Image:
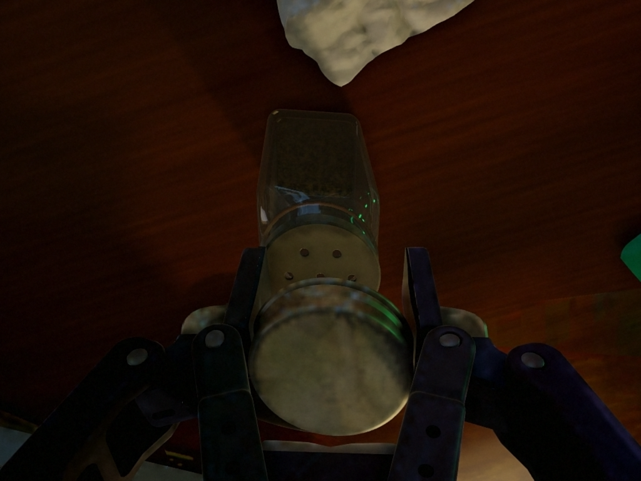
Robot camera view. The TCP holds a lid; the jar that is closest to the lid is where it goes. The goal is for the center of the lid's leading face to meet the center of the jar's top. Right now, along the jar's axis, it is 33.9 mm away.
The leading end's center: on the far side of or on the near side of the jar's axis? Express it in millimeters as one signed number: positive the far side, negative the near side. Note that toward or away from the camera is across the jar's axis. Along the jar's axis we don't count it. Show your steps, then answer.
Leading end at (333, 346), jar at (320, 278)
Gap along the axis ≈ 33.9 mm
Pushed straight on, it lands at (326, 278)
Its miss has a component of 1.5 px to the far side
Scale that way ≈ 2.46 px/mm
Offset = 1.5 / 2.46 = 0.6 mm
=> 0.6
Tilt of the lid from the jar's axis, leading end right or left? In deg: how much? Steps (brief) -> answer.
Leading end at (333, 346)
10 mm back along its center line: (332, 371)
If it were straight, that would be at (336, 371)
The difference has a component of 3.4 px left
At about 3.75 px/mm, that's 3.4 / 3.75 = 0.9 mm
Its rear end leans asin(0.9 / 10) = 5° that way, so its leading end points right
=> right, 5°
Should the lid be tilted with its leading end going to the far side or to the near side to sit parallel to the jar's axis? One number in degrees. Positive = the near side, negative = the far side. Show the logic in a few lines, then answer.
Leading end at (333, 346)
10 mm back along its center line: (332, 371)
If it were straight, that would be at (336, 371)
The difference has a component of 0.7 px to the near side
At about 2.78 px/mm, that's 0.7 / 2.78 = 0.3 mm
Its rear end leans asin(0.3 / 10) = 2° that way, so its leading end points to the far side
=> 2
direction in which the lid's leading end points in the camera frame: [0.04, -0.49, 0.87]
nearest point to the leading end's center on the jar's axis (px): (326, 345)
